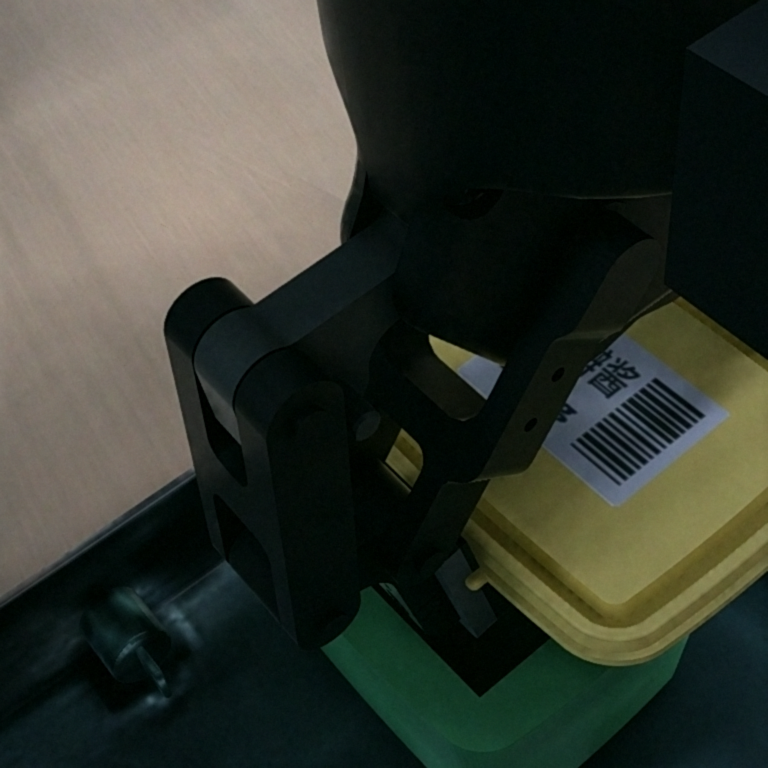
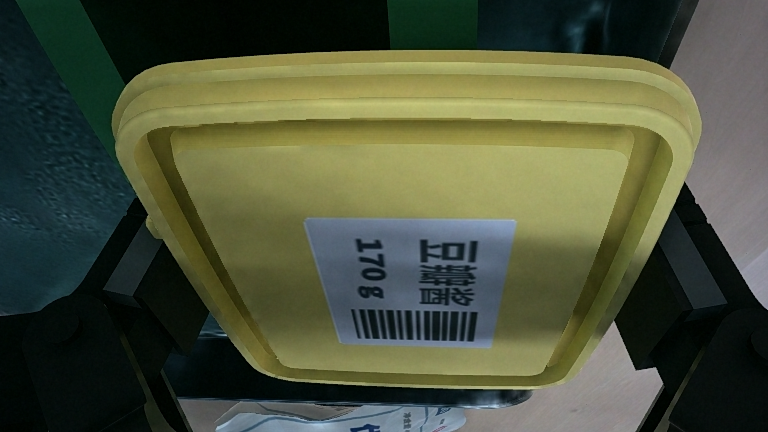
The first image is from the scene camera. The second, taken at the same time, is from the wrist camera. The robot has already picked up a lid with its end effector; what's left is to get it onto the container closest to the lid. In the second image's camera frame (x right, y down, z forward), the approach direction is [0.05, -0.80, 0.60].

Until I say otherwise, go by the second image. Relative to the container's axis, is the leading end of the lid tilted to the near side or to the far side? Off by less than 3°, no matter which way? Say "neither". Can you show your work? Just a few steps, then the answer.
Leading end at [396, 259]
10 mm back along its center line: [393, 312]
If it were straight, that would be at [394, 312]
The difference has a component of 0.5 px to the far side
At about 2.99 px/mm, that's 0.5 / 2.99 = 0.2 mm
Its back end leans asin(0.2 / 10) = 1° that way, so its leading end points to the near side
Final answer: neither

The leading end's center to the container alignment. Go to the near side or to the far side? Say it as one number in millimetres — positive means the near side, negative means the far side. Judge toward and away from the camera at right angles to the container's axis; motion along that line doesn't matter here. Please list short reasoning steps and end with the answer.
The second image: leading end at [396, 259], container at [281, 137]
The first image: leading end at [578, 421], container at [466, 515]
Let g be the gap along the axis, d the offset away from the second image's camera, and s the offset to the right in the second image
s ≈ 22.6 mm
In the second image it looks 15.9 mm out along the axis: 0.73 g + 0.67 d - 0.1 s = 15.9
In the first image it looks 15.3 mm out along the axis: 0.55 g - 0.76 d + 0.35 s = 15.3
Solving: g = 20.3 mm, d = 5.0 mm
Final answer: 5.0

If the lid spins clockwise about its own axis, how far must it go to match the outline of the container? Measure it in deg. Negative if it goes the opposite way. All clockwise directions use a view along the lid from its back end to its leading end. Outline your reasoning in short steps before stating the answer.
Across its leading end, its midline runs from [178, 256] to [630, 263]
Matched to the container, that would run from [176, 253] to [628, 266]
So it's rolled about 1° counterclockwise
Final answer: 1

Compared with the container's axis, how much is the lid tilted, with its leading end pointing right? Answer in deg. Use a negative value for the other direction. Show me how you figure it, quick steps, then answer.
Leading end at [396, 259]
10 mm back along its center line: [393, 312]
If it were straight, that would be at [394, 312]
The difference has a component of 0.5 px left
At about 6.2 px/mm, that's 0.5 / 6.2 = 0.1 mm
Its back end leans asin(0.1 / 10) = 1° that way, so its leading end points right
Final answer: 1

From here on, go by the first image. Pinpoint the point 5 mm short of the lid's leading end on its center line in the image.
[578, 405]

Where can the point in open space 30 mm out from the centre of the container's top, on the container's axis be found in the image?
[456, 424]

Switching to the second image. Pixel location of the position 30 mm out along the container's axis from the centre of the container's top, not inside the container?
[251, 280]

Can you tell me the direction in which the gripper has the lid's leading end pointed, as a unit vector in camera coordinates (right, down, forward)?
[0.06, -0.81, 0.59]

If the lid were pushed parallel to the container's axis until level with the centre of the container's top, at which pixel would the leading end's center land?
[400, 170]

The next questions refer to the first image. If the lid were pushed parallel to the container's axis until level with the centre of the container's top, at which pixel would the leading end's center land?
[577, 482]
